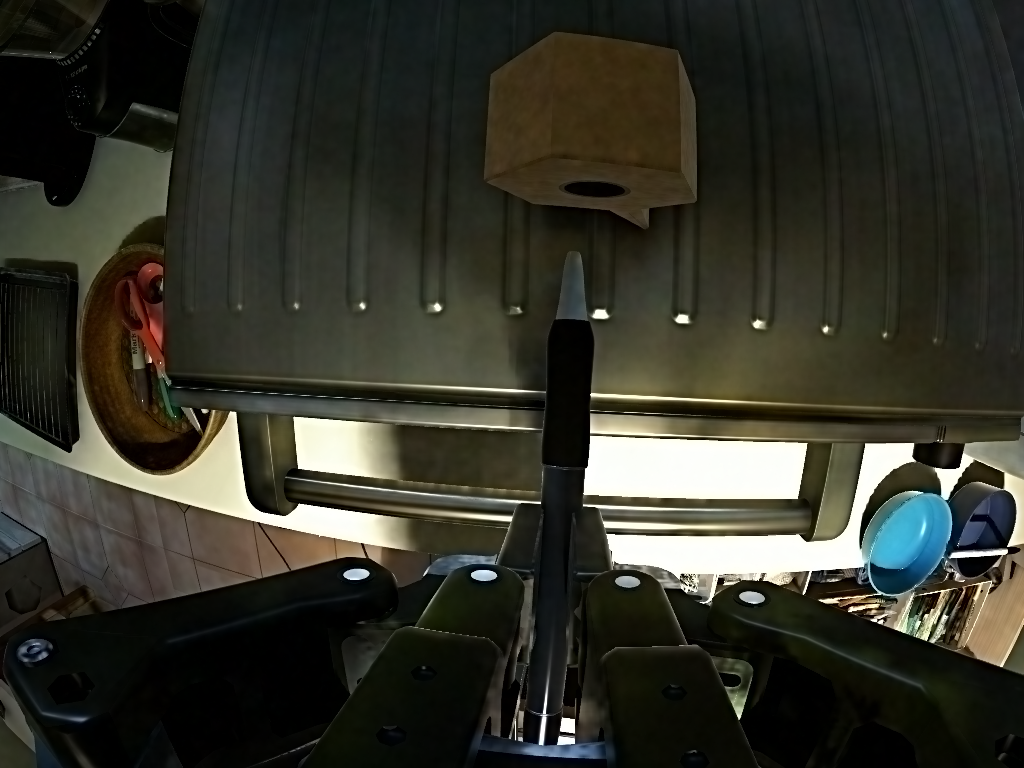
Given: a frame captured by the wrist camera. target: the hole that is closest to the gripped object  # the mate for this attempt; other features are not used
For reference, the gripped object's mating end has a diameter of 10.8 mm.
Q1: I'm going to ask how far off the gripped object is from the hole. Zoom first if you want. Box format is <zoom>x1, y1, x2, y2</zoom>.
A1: <zoom>430, 140, 710, 420</zoom>
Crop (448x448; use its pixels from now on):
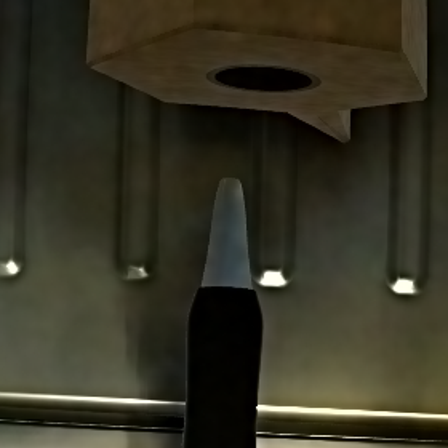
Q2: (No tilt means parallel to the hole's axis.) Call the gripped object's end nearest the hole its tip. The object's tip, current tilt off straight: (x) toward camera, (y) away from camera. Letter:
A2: y
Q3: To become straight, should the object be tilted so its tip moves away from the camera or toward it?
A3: It should be tilted so its tip moves toward the camera.
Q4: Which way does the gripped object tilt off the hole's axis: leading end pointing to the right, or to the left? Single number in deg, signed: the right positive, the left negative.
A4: -1
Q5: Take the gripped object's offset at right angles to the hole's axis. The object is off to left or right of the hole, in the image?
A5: Left
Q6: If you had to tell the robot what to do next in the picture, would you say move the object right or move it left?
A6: I'd say move it right.
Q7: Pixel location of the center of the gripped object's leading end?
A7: (230, 179)
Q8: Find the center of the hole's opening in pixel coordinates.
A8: (263, 79)
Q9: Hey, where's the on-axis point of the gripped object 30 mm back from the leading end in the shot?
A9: (222, 389)
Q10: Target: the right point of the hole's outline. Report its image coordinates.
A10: (312, 82)
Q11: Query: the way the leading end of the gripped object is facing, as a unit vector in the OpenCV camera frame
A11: [0.05, -1.00, -0.02]
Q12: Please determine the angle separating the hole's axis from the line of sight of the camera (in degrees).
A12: 76°
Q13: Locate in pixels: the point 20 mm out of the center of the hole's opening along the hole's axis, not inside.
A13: (257, 214)
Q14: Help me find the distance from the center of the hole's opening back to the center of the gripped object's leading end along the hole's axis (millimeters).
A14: 15.2 mm
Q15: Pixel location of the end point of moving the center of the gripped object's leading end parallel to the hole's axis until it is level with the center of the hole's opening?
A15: (234, 77)
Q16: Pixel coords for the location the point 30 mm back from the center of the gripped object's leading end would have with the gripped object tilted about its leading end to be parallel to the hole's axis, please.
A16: (218, 386)
